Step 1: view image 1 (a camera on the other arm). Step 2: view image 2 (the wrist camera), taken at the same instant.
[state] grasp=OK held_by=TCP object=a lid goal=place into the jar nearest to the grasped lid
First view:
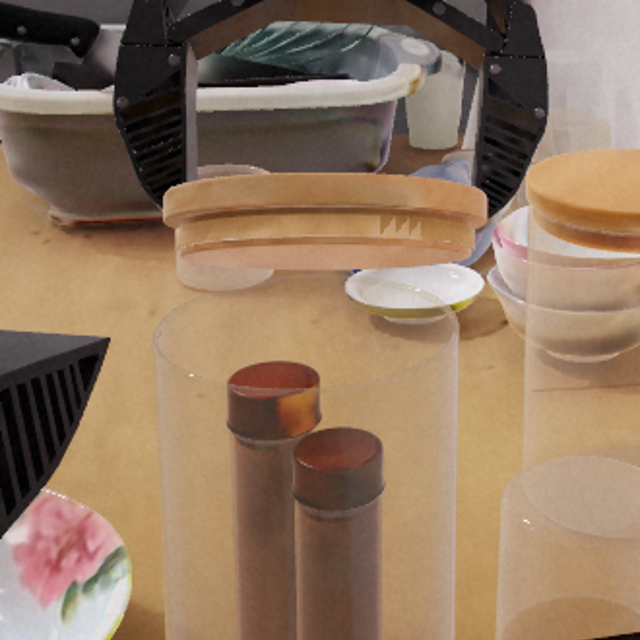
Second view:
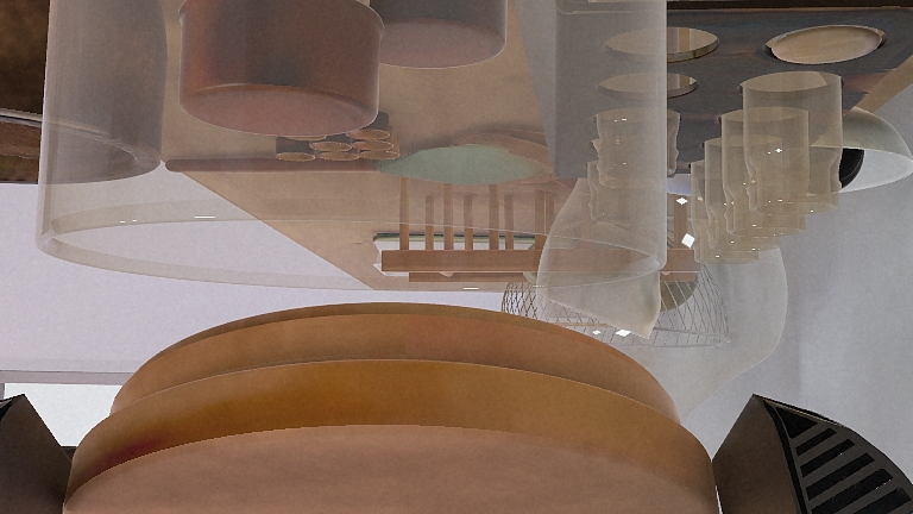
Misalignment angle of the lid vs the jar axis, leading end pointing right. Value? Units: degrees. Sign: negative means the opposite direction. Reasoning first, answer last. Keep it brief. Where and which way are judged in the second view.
Leading end at (399, 430)
10 mm back along its center line: (397, 487)
If it were straight, that would be at (397, 490)
The difference has a component of 0.5 px left
At about 6.02 px/mm, that's 0.5 / 6.02 = 0.1 mm
Its rear end leans asin(0.1 / 10) = 1° that way, so its leading end points right
So: 1
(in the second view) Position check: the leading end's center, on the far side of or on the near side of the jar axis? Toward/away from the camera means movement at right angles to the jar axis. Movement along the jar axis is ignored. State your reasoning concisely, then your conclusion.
The second view: leading end at (399, 430), jar at (359, 264)
The first view: leading end at (328, 258), jar at (309, 326)
Let g be the gap along the axis, d the offset away from the second view's camera, and s the offset to the right in the second view
s ≈ 7.3 mm
In the second view it looks 27.9 mm out along the axis: 0.99 g + 0.11 d = 27.9
In the first view it looks 21.2 mm out along the axis: 0.92 g - 0.38 d - 0.04 s = 21.2
Solving: g = 27.2 mm, d = 9.2 mm
So: Far side
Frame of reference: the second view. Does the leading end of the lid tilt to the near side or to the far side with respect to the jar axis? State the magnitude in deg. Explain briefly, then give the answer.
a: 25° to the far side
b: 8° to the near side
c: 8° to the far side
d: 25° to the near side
If it were straight, the lid would be seen about 93° from end-on
It's seen about 68° from end-on
Its rear end leans 93 - 68 = 25° to the near side, so its leading end points to the far side
So: a
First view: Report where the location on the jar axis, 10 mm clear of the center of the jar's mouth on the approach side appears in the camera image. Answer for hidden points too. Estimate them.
(308, 298)
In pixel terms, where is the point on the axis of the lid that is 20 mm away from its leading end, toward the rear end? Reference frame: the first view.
(329, 196)
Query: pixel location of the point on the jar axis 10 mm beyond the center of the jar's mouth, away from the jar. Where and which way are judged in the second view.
(357, 325)
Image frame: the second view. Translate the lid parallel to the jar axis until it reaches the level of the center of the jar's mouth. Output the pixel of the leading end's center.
(403, 271)
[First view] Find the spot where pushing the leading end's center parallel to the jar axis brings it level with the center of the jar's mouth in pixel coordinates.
(329, 337)
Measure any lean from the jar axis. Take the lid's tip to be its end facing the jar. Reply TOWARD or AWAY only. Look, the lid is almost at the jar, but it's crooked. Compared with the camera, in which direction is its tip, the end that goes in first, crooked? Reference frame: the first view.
TOWARD
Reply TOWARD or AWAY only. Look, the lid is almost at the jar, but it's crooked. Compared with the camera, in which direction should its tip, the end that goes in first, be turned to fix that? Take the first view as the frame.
AWAY
